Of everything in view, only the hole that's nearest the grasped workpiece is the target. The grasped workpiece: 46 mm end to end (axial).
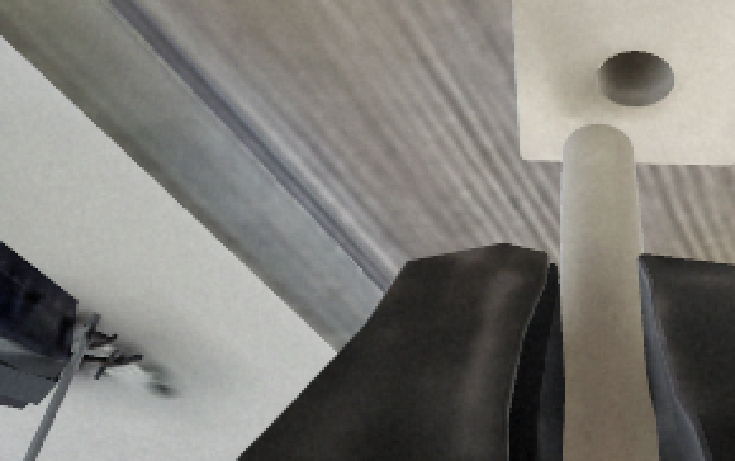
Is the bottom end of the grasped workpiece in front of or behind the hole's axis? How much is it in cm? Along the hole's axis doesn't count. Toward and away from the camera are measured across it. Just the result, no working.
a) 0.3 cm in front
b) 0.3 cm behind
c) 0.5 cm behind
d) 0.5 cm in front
c

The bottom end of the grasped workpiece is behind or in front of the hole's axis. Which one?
behind

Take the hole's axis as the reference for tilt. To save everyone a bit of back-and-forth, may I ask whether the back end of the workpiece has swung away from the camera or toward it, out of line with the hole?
Toward

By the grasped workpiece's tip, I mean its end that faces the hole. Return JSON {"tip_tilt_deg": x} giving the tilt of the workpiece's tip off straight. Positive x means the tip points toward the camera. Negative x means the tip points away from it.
{"tip_tilt_deg": -11}

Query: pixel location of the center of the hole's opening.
(635, 80)

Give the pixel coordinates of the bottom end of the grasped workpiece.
(597, 150)

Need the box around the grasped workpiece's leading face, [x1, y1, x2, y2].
[562, 121, 633, 179]

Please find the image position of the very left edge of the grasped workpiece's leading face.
(562, 152)

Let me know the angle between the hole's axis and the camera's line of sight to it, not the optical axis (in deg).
43°

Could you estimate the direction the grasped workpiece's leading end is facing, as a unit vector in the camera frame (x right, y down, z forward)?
[0.06, -0.51, 0.86]

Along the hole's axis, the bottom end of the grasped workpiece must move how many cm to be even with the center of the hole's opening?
0.7 cm

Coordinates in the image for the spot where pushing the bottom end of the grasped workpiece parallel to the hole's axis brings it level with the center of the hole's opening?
(597, 111)
